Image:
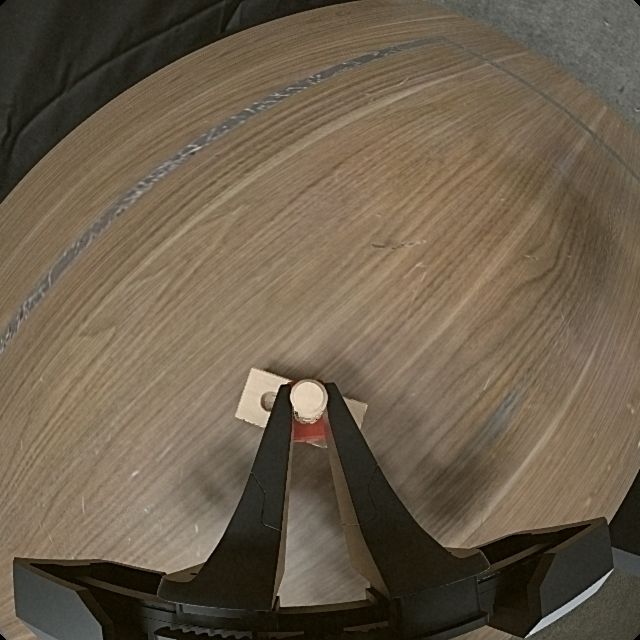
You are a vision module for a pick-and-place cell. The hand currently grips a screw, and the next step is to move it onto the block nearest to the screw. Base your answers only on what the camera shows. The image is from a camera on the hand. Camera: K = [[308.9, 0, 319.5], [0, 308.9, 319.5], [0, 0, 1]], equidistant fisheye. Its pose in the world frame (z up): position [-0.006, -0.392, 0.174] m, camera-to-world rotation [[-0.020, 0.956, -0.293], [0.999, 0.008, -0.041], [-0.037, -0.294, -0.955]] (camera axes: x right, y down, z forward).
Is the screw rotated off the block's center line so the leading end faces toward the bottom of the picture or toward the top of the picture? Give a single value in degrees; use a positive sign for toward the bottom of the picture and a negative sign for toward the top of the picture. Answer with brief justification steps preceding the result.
Leading end at [306, 414]
30 mm back along its center line: [308, 398]
If it were straight, that would be at [299, 414]
The difference has a component of 15.9 px toward the top of the picture
At about 2.93 px/mm, that's 15.9 / 2.93 = 5.4 mm
Its back end leans asin(5.4 / 30) = 10° that way, so its leading end points toward the bottom of the picture
So: 10
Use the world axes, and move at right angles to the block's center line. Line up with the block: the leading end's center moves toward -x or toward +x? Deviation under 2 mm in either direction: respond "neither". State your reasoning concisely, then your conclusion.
Move to the right ≈ -4.1 mm, along [-0.02, 1.00, 0.00]
Move toward the bottom of the picture ≈ -1.0 mm, along [1.00, 0.02, 0.00]
x: -4.1 × -0.02 + -1.0 × 1.0 = -0.9 mm
So: neither
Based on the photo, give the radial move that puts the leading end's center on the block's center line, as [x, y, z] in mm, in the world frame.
[-1.0, -4.2, 0.0]
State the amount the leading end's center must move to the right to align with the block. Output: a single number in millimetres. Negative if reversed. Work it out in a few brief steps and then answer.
Leading end at [306, 414], block at [299, 411]
Gap along the axis ≈ 12.8 mm
Pushed straight on, it lands at [308, 414]
Its miss has a component of 8.7 px to the right
Scale that way ≈ 2.11 px/mm
Offset = 8.7 / 2.11 = 4.1 mm
So: -4.1
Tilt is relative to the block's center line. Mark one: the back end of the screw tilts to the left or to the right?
right
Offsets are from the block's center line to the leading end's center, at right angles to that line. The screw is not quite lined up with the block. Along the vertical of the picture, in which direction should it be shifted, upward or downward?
Upward
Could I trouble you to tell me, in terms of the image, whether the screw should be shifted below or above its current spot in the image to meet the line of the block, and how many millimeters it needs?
Above, 1.0 mm
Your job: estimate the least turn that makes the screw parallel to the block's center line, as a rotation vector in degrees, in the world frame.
[6, 11, 0]
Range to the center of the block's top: 14.8 cm
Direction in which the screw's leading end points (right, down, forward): [-0.07, 0.46, 0.88]
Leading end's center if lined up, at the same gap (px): [296, 411]
